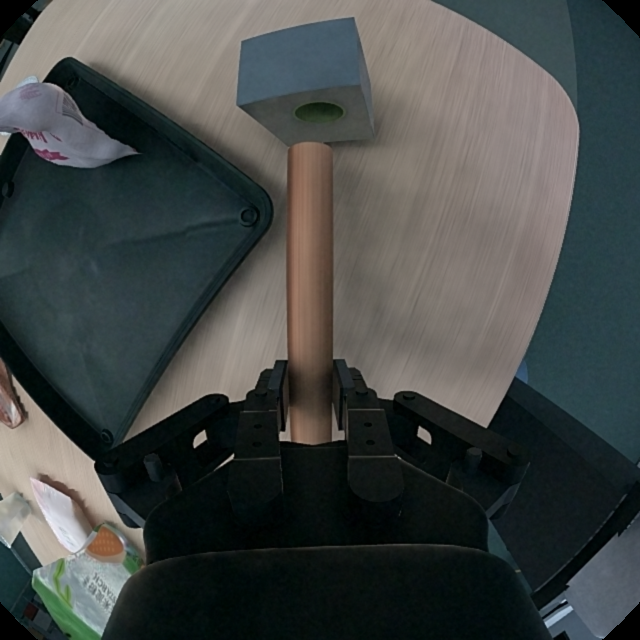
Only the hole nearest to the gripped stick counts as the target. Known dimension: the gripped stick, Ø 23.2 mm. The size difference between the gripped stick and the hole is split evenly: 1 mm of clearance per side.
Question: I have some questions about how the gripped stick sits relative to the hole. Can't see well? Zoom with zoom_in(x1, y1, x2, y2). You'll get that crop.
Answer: zoom_in(110, 0, 400, 290)
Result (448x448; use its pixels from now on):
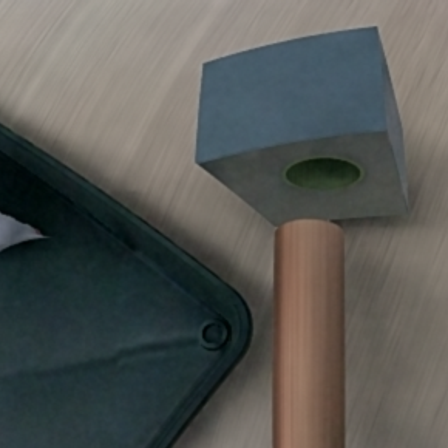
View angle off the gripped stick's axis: 65°
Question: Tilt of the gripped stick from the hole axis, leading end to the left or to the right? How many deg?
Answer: Right, 1°
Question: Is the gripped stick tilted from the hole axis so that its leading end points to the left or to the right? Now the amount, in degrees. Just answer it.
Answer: Right, 1°
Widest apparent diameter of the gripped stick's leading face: 70 px
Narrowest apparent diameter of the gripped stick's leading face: 28 px
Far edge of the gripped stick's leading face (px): (310,244)
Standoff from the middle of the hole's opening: 21.6 mm
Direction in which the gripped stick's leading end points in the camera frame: [0.00, -0.99, -0.15]
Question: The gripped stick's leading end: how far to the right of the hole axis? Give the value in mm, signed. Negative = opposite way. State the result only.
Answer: -5.0
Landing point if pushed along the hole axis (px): (308,177)
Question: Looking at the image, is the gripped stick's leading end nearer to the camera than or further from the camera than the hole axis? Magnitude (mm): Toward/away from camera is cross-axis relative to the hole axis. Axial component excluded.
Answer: Further, 1.7 mm
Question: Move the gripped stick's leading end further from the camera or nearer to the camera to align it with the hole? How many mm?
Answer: Nearer, 1.7 mm
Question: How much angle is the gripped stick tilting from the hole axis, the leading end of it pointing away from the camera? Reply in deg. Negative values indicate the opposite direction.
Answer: 5
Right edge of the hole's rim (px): (360,174)
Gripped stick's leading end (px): (309,231)
